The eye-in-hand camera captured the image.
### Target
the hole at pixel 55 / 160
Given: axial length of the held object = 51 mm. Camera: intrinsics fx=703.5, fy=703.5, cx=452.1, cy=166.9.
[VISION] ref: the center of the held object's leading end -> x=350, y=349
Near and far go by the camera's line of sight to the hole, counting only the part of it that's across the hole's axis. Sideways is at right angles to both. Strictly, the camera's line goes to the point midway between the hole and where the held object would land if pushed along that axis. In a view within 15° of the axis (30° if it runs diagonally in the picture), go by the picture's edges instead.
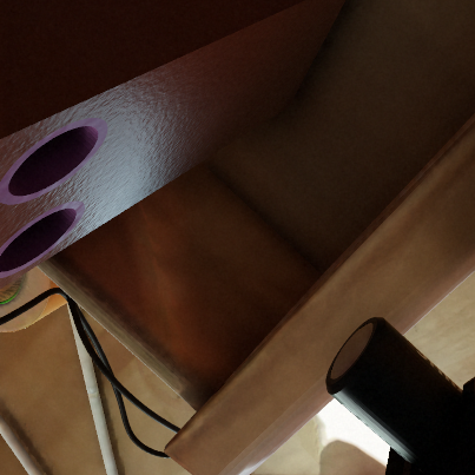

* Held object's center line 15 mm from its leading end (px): x=418, y=406
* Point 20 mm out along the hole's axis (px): x=148, y=245
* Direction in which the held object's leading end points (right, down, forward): [-0.70, -0.67, -0.23]
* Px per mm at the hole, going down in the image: 6.8
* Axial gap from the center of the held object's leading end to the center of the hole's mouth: 54.5 mm
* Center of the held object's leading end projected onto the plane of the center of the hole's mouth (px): x=96, y=121
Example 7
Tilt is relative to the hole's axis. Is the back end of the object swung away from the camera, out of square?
Yes
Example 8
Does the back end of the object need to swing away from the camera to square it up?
No
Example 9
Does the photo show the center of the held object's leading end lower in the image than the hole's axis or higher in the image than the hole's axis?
Higher
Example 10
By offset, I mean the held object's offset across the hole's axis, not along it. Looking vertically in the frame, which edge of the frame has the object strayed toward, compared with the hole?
The top edge
